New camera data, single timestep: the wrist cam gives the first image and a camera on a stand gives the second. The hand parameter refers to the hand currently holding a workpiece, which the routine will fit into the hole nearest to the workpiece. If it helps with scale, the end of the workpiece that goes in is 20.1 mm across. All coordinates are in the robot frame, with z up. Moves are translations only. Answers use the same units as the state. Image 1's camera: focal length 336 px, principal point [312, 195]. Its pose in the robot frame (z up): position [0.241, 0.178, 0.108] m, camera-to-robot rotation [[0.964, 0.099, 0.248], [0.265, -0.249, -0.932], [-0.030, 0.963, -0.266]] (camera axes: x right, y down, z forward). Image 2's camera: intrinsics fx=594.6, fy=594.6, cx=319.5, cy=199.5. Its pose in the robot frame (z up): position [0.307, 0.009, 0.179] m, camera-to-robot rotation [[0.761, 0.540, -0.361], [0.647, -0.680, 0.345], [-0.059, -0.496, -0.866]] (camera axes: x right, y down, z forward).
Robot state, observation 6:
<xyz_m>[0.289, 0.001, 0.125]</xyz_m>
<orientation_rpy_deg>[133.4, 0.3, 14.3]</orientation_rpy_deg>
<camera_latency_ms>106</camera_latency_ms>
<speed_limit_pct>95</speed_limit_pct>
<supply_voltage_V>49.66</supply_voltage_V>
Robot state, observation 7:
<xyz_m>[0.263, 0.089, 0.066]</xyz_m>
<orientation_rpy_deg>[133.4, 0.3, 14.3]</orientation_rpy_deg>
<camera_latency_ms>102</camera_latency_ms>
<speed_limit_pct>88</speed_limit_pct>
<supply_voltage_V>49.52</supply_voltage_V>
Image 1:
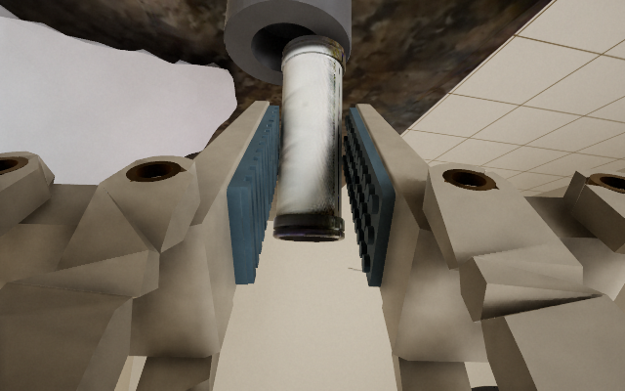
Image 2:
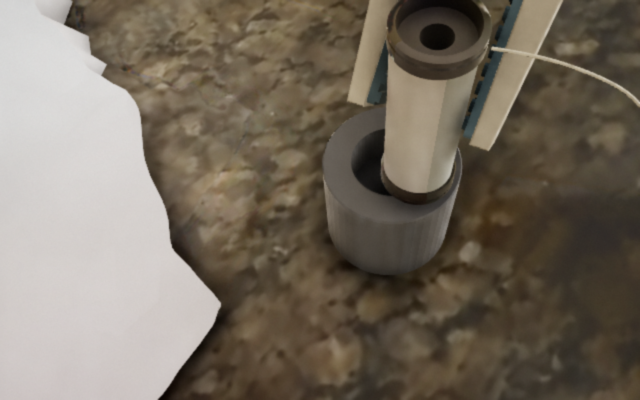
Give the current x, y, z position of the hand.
[0.263, 0.089, 0.066]

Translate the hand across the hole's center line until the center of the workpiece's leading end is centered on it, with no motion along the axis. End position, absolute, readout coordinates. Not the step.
[0.255, 0.088, 0.066]

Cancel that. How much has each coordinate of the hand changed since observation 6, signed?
[-0.026, 0.088, -0.059]

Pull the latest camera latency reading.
102 ms

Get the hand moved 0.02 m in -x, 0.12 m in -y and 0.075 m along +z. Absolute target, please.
[0.243, -0.031, 0.141]
